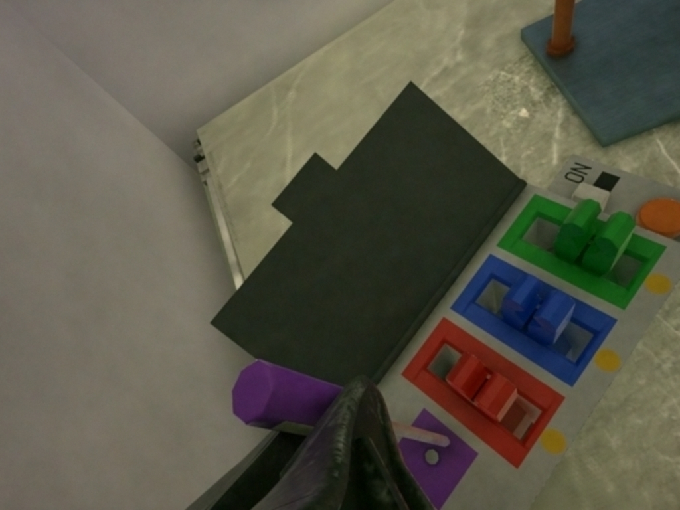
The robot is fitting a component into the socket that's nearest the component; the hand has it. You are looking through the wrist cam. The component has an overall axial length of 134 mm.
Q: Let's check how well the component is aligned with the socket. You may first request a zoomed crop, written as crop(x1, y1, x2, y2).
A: crop(400, 400, 500, 500)
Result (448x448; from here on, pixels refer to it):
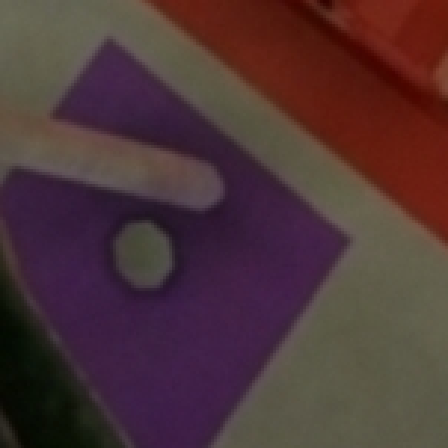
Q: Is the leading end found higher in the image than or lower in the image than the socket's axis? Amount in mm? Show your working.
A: Leading end at (213, 188), socket at (139, 254)
Gap along the axis ≈ 3.2 mm
Pushed straight in, it lands at (217, 189)
Its miss has a component of 64.5 px toward the top of the picture
Scale that way ≈ 9.63 px/mm
Offset = 64.5 / 9.63 = 6.7 mm
So: 6.7 mm higher
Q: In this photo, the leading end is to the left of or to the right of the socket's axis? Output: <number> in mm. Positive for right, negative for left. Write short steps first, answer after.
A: Leading end at (213, 188), socket at (139, 254)
Gap along the axis ≈ 3.2 mm
Pushed straight in, it lands at (217, 189)
Its miss has a component of 84.7 px right
Scale that way ≈ 8.72 px/mm
Offset = 84.7 / 8.72 = 9.7 mm
So: 9.7
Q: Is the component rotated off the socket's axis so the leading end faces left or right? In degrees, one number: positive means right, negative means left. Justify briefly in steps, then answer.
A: Leading end at (213, 188)
30 mm back along its center line: (91, 156)
If it were straight, that would be at (170, 178)
The difference has a component of 79.9 px left
At about 9.85 px/mm, that's 79.9 / 9.85 = 8.1 mm
Its tail end leans asin(8.1 / 30) = 16° that way, so its leading end points right
So: 16
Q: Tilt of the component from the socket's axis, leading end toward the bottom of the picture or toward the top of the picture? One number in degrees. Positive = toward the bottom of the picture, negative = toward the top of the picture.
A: 4
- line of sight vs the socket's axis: 10°
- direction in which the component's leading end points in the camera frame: [0.60, 0.43, 0.68]
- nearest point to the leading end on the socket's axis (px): (134, 254)
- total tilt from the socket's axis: 16°
